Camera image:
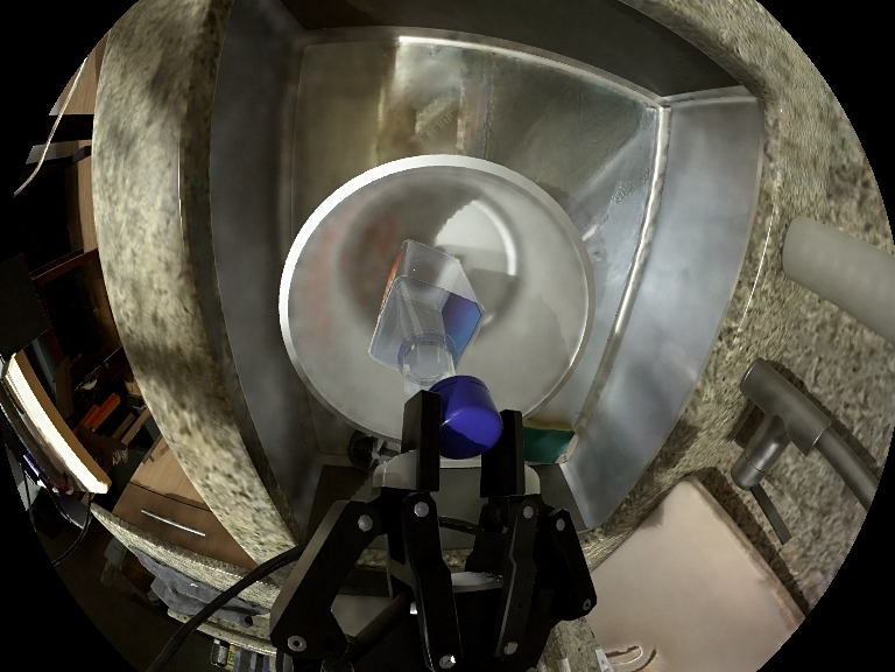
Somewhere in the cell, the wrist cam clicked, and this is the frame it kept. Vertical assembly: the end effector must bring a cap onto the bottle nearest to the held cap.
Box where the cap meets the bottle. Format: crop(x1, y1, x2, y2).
crop(350, 320, 540, 510)
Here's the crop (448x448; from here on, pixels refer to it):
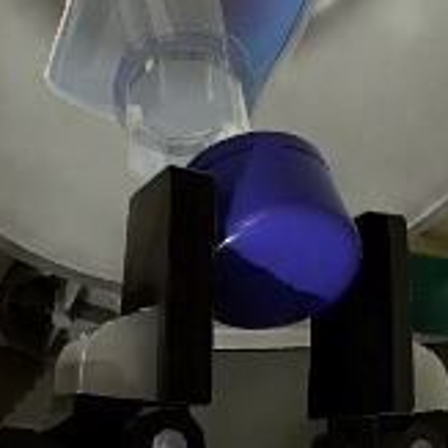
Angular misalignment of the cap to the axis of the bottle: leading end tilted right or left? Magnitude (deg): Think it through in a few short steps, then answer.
Leading end at (251, 196)
20 mm back along its center line: (277, 273)
If it were straight, that would be at (264, 271)
The difference has a component of 12.4 px right
At about 5.88 px/mm, that's 12.4 / 5.88 = 2.1 mm
Its rear end leans asin(2.1 / 20) = 6° that way, so its leading end points left
Final answer: left, 6°
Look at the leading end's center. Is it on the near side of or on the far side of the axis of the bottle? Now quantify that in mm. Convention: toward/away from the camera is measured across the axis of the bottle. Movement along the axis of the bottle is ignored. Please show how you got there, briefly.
Leading end at (251, 196), bottle at (187, 151)
Gap along the axis ≈ 11.2 mm
Pushed straight on, it lands at (245, 161)
Its miss has a component of 17.3 px to the far side
Scale that way ≈ 3.95 px/mm
Offset = 17.3 / 3.95 = 4.4 mm
Final answer: far side, 4.4 mm
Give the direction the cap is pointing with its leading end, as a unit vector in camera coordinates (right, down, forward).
[-0.20, -0.49, 0.85]
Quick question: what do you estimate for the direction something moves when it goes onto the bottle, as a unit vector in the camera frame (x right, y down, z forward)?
[-0.09, -0.47, 0.88]
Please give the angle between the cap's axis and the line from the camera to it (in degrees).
44°
